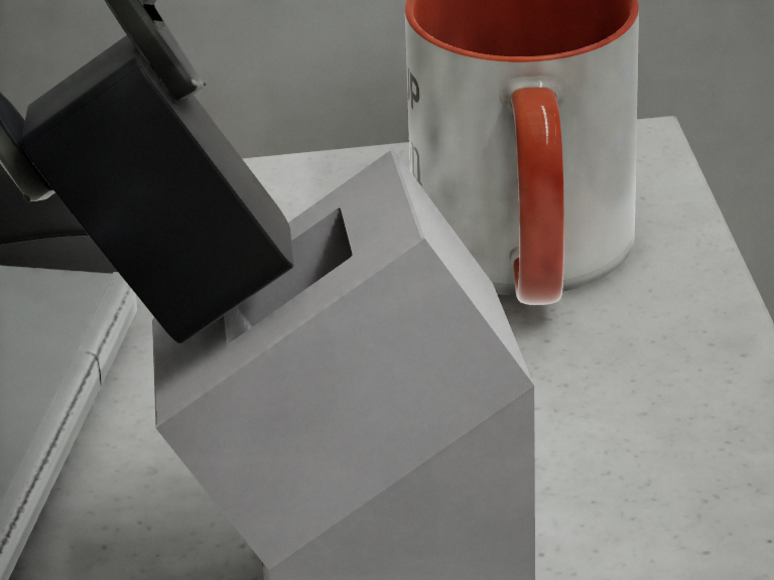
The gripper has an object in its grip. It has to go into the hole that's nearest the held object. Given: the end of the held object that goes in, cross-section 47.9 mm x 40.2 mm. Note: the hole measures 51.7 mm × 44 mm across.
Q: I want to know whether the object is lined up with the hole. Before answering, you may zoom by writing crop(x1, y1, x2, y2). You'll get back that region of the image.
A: crop(0, 80, 470, 550)
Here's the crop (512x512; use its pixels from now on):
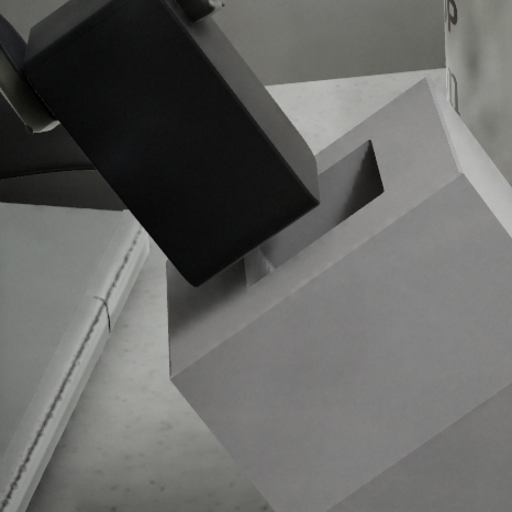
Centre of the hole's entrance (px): (310,211)
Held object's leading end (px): (258,225)
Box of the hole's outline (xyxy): [240, 138, 384, 288]
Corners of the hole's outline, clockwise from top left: (240,230), (370,138), (384,191), (247,288)
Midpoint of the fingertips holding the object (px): (132,71)
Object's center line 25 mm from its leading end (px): (202,152)
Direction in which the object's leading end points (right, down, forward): [0.58, 0.76, 0.29]
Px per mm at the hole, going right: 3.8
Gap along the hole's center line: 7 mm
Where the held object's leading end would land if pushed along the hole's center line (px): (274,245)
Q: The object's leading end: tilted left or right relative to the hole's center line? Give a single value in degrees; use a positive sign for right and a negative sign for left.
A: 0
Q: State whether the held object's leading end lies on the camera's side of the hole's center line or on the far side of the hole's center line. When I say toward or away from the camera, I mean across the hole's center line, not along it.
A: Camera's side
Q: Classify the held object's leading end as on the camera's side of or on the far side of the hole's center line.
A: Camera's side
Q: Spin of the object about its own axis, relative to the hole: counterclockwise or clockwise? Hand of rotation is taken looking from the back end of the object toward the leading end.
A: Clockwise
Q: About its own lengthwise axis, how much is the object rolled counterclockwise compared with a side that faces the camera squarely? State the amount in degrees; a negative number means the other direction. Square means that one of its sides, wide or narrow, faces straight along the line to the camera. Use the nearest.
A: -10
